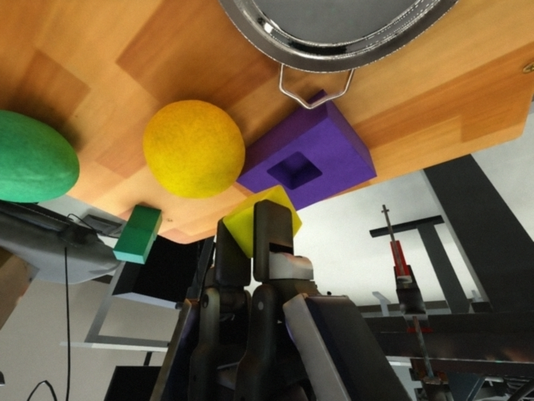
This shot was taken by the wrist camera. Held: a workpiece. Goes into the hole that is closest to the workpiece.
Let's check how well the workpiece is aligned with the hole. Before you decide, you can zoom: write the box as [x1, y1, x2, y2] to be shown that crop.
[180, 90, 380, 290]
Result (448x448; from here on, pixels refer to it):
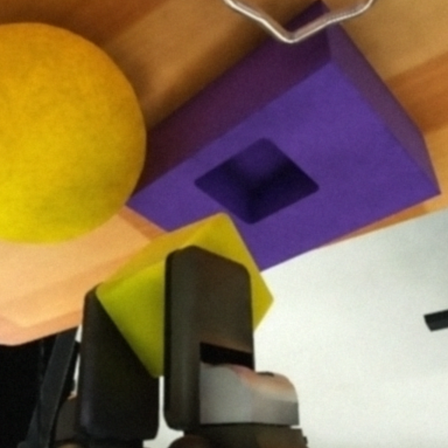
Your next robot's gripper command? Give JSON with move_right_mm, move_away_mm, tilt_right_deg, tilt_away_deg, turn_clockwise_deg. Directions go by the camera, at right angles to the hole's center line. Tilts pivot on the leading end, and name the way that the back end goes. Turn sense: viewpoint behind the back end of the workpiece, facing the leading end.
{"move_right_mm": 13.2, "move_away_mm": 3.1, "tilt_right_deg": 24, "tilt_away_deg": 23, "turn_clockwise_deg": -4}
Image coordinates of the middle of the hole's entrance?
(256, 185)
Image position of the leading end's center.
(212, 267)
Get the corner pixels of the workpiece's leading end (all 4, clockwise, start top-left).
(152, 238), (228, 208), (278, 300), (200, 317)
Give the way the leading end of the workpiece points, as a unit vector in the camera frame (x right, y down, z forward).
[0.48, -0.48, 0.74]
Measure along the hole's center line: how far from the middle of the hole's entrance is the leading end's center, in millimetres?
34.0 mm
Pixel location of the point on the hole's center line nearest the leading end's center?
(259, 273)
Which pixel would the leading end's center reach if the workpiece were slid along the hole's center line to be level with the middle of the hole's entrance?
(215, 179)
